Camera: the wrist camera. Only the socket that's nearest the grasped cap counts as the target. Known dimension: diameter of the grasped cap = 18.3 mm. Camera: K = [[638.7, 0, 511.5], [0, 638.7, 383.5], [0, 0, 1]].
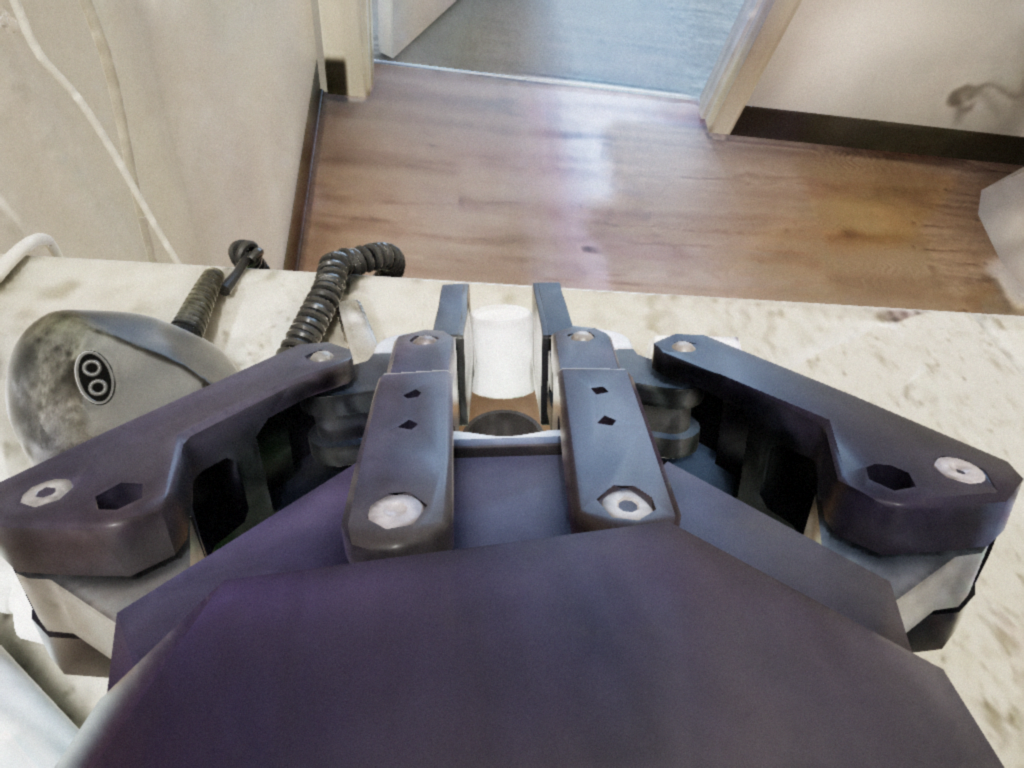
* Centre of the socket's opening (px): [503, 437]
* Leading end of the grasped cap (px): [503, 385]
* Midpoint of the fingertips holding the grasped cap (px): [502, 320]
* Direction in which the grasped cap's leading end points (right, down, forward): [0.02, 0.92, 0.40]
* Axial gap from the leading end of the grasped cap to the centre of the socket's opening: 18.1 mm
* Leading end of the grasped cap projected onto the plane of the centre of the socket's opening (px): [504, 436]

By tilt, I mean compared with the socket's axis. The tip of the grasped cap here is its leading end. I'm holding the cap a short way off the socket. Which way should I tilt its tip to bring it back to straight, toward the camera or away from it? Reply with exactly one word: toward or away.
away

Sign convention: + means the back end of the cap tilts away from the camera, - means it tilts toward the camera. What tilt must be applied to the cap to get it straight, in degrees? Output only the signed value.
-15.8

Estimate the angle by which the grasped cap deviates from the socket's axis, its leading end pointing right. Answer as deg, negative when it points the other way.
0.3
